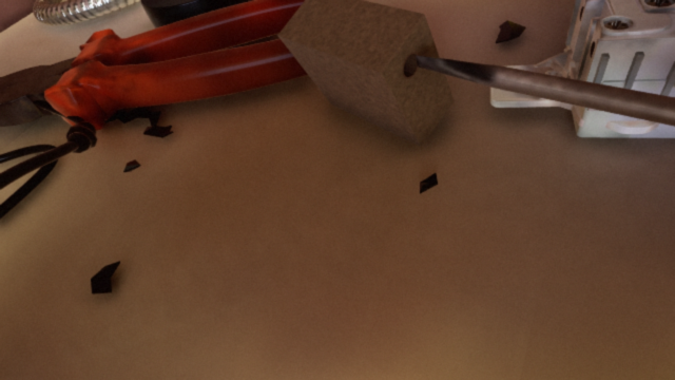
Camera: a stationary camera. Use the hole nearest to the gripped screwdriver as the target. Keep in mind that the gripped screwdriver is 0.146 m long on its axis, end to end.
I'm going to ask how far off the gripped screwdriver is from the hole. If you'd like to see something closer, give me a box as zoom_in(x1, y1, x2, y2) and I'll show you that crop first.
zoom_in(400, 0, 580, 180)
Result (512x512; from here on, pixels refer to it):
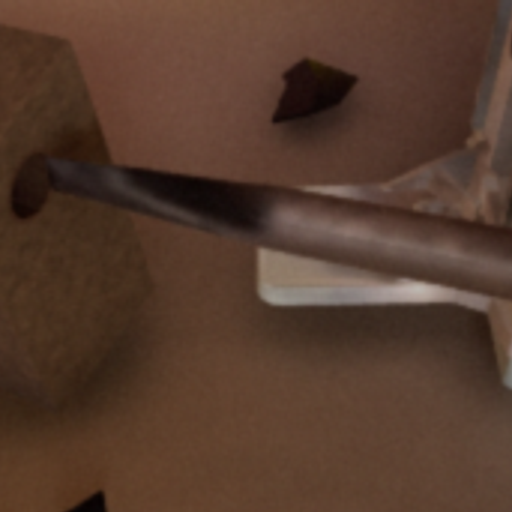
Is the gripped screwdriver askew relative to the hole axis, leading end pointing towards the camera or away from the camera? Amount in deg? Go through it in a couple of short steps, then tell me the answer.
If it were straight, the gripped screwdriver would be seen about 56° from end-on
It's seen about 64° from end-on
Its back end leans 64 - 56 = 8° away from the camera, so its leading end points towards the camera
Answer: Towards, 8°
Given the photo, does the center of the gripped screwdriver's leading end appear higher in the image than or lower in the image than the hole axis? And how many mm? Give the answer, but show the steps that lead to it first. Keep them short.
Leading end at (50, 173), hole at (32, 186)
Gap along the axis ≈ 2.3 mm
Pushed straight in, it lands at (29, 167)
Its miss has a component of 17.0 px up in the image
Scale that way ≈ 11.87 px/mm
Offset = 17.0 / 11.87 = 1.4 mm
Answer: Higher, 1.4 mm
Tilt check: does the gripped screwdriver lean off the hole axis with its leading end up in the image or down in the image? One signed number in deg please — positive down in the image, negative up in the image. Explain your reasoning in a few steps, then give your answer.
Leading end at (50, 173)
30 mm back along its center line: (410, 244)
If it were straight, that would be at (381, 278)
The difference has a component of 42.2 px up in the image
At about 14.86 px/mm, that's 42.2 / 14.86 = 2.8 mm
Its back end leans asin(2.8 / 30) = 5° that way, so its leading end points down in the image
Answer: 5
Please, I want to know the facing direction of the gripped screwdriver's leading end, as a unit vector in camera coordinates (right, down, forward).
[-0.78, -0.35, 0.52]
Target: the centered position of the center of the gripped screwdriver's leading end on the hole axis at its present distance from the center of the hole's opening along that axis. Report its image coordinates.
(52, 192)
